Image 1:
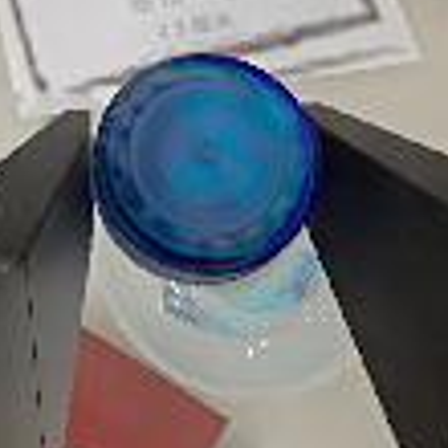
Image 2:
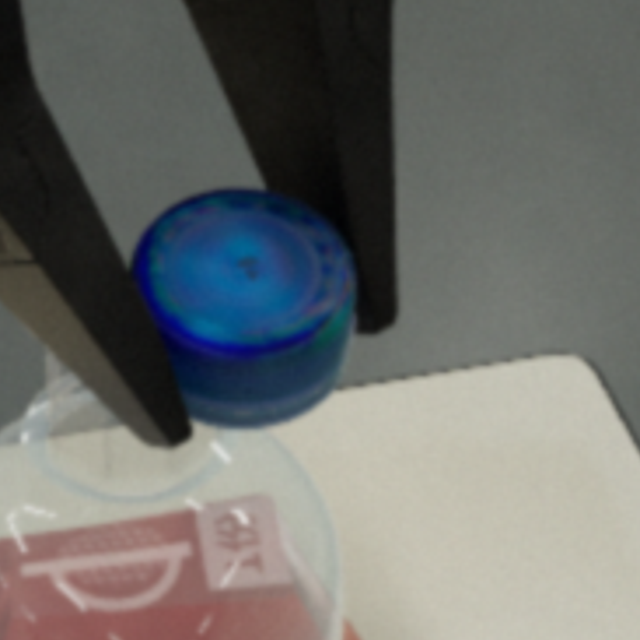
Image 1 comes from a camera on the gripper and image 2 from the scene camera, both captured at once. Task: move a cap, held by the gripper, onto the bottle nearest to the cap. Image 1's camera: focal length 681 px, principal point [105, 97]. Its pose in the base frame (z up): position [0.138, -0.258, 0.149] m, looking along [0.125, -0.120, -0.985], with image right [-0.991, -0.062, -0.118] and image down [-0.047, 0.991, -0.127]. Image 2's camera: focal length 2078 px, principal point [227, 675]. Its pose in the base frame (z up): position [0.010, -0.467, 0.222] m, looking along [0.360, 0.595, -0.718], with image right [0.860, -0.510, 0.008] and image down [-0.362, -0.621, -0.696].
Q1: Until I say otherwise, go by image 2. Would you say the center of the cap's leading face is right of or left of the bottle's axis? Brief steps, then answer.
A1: Leading end at [238, 341], bottle at [133, 360]
Gap along the axis ≈ 6.0 mm
Pushed straight on, it lands at [238, 375]
Its miss has a component of 104.6 px right
Scale that way ≈ 6.8 px/mm
Offset = 104.6 / 6.8 = 15.4 mm
So: right
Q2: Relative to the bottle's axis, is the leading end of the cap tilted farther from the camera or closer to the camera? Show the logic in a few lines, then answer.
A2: If it were straight, the cap would be seen about 53° from end-on
It's seen about 40° from end-on
Its back end leans 53 - 40 = 13° closer to the camera, so its leading end points farther from the camera
So: farther
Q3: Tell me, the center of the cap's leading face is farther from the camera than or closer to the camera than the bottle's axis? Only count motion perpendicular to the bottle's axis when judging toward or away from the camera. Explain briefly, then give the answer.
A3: Leading end at [238, 341], bottle at [133, 360]
Gap along the axis ≈ 6.0 mm
Pushed straight on, it lands at [238, 375]
Its miss has a component of 15.2 px closer to the camera
Scale that way ≈ 4.21 px/mm
Offset = 15.2 / 4.21 = 3.6 mm
So: closer
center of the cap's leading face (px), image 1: [195, 180]
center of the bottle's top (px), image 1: [263, 251]
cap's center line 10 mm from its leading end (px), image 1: [203, 164]
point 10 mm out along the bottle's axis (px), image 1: [271, 257]
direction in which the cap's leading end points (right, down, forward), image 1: [0.01, 0.34, 0.94]
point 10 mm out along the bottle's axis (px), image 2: [131, 304]
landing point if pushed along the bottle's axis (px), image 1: [194, 180]
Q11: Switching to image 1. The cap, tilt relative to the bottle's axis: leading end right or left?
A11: left
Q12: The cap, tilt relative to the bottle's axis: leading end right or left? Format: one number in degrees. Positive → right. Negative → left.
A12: -6
